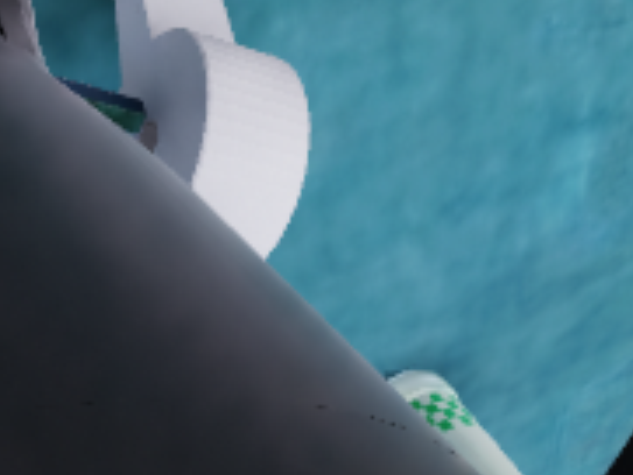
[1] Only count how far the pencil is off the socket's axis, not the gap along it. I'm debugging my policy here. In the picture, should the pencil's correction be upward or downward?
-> Downward
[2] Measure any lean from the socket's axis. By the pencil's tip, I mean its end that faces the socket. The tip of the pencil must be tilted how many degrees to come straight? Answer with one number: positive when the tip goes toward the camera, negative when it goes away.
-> +9°
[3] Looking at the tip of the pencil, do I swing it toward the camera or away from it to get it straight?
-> Toward
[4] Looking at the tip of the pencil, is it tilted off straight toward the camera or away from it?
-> Away
